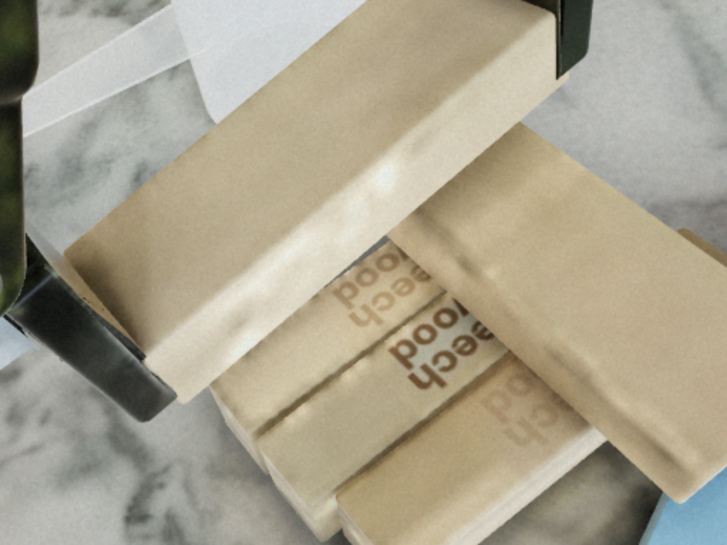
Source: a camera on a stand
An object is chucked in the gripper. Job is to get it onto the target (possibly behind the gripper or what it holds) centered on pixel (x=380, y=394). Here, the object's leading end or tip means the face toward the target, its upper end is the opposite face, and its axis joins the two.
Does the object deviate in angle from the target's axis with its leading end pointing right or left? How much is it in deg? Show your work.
Leading end at (326, 196)
10 mm back along its center line: (311, 155)
If it were straight, that would be at (321, 154)
The difference has a component of 9.9 px left
At about 7.0 px/mm, that's 9.9 / 7.0 = 1.4 mm
Its upper end leans asin(1.4 / 10) = 8° that way, so its leading end points right
Answer: 8° right
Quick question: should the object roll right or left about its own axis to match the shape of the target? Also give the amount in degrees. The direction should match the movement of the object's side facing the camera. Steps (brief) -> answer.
Across its leading end, its midline runs from (141, 352) to (505, 46)
Matched to the target, that would run from (139, 350) to (508, 47)
So it's rolled about 1° right
Answer: 1° left
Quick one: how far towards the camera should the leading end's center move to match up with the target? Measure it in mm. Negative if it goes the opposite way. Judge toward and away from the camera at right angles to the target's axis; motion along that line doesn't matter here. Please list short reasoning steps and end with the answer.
Leading end at (326, 196), target at (380, 394)
Gap along the axis ≈ 23.5 mm
Pushed straight on, it lands at (336, 275)
Its miss has a component of 122.4 px farther from the camera
Scale that way ≈ 5.14 px/mm
Offset = 122.4 / 5.14 = 23.8 mm
Answer: 23.8
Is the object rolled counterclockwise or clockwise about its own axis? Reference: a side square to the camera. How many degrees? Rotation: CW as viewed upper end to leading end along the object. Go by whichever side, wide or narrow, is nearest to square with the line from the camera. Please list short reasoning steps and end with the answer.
Across its leading end, its midline runs from (141, 352) to (505, 46)
Square to the camera, that would run from (110, 277) to (574, 103)
So it's rolled about 25° counterclockwise
Answer: 25° counterclockwise
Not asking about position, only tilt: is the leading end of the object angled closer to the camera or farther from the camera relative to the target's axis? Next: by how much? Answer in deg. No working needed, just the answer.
1° closer
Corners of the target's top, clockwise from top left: (252, 438), (444, 291), (511, 350), (309, 510)
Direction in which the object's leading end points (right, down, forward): [0.36, 0.50, 0.79]
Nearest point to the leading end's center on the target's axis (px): (378, 328)
